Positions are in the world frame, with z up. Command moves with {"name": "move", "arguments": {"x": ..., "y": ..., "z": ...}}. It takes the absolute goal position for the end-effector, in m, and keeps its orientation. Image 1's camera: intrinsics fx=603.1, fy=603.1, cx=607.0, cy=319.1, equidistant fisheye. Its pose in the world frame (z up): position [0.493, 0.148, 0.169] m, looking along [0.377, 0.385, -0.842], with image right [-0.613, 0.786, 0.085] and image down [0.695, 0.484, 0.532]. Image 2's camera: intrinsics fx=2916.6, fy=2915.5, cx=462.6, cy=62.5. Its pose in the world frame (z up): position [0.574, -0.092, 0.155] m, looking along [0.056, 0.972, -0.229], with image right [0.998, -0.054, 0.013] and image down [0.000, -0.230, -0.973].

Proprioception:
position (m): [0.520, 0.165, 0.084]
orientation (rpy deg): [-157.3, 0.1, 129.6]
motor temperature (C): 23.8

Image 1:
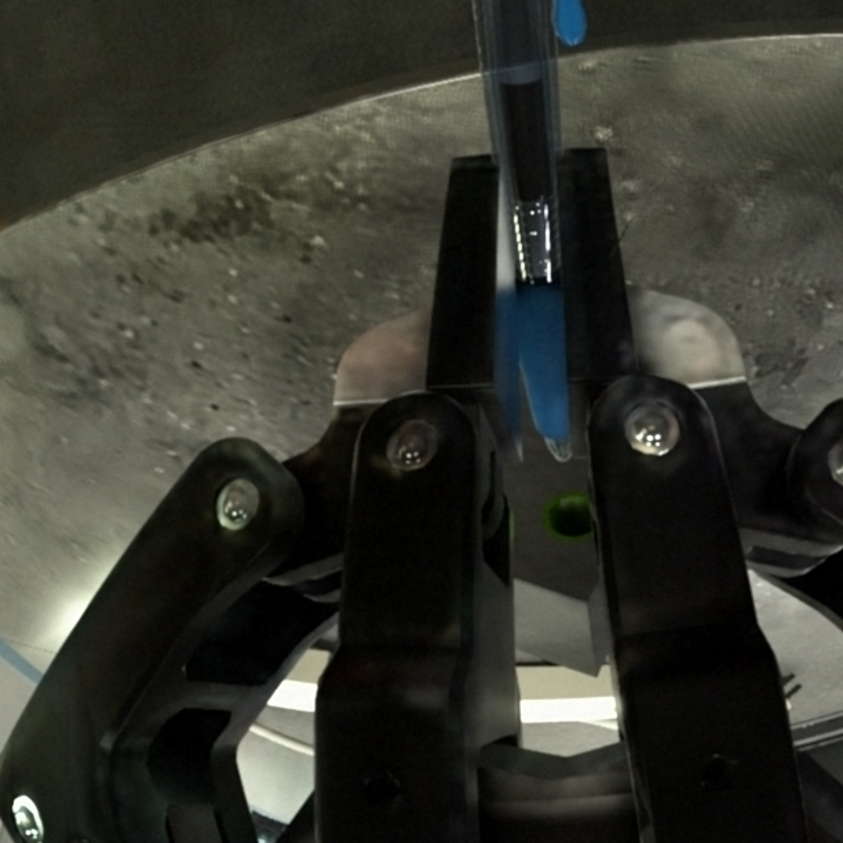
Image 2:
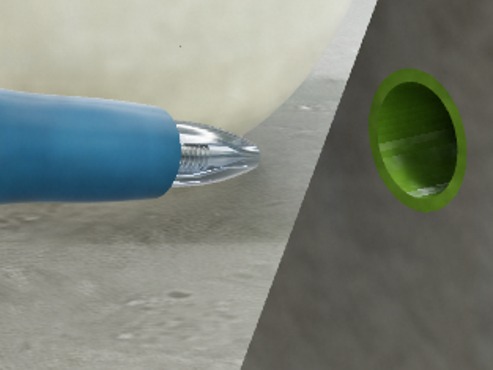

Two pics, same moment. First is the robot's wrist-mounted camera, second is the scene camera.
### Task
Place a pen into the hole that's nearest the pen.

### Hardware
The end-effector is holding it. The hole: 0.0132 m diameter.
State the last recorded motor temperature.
23.8 C

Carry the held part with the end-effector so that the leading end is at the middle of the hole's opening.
{"name": "move", "arguments": {"x": 0.538, "y": 0.181, "z": 0.081}}

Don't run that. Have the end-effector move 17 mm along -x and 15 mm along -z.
{"name": "move", "arguments": {"x": 0.503, "y": 0.165, "z": 0.069}}
